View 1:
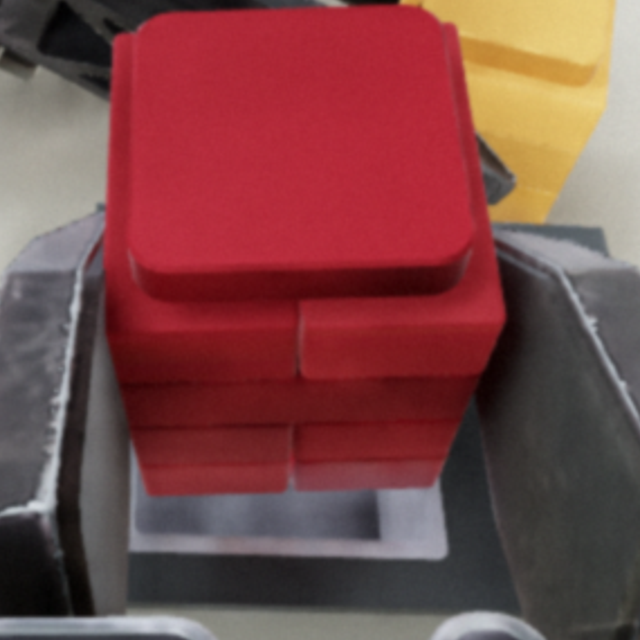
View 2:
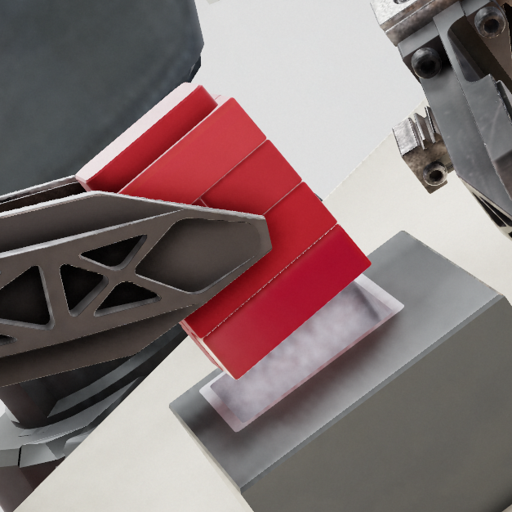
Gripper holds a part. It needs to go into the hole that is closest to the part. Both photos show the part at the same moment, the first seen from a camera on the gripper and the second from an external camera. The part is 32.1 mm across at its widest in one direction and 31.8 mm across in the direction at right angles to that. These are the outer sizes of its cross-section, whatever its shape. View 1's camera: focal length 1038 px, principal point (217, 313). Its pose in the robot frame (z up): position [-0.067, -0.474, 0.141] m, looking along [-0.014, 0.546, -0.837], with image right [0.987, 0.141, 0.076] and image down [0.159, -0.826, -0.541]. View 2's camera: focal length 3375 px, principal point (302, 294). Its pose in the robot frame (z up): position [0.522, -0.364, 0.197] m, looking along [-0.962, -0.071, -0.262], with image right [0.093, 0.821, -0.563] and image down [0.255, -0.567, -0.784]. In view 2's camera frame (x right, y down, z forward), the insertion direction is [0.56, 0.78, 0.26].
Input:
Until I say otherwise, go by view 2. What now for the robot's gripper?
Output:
Tilt the part's rear end 4.1 deg right and 6.1 deg toward the camera, pivoting on its lower end. Move the part 2.4 mm left. Then push it straight in.
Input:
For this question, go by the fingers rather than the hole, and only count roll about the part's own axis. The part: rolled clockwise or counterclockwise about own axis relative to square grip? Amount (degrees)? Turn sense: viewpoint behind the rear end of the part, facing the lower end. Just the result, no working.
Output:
0.6 deg counterclockwise
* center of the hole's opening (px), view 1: (278, 406)
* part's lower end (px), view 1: (283, 364)
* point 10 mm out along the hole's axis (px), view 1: (289, 365)
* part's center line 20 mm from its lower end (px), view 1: (287, 275)
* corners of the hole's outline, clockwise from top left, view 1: (145, 287), (401, 298), (429, 541), (134, 533)
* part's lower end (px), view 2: (291, 315)
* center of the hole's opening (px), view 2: (299, 349)
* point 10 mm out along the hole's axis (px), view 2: (267, 305)
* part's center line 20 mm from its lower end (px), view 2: (220, 230)
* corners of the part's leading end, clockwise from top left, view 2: (212, 363), (342, 252), (373, 264), (236, 381)
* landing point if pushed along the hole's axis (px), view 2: (309, 341)
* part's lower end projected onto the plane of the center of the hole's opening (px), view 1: (277, 389)
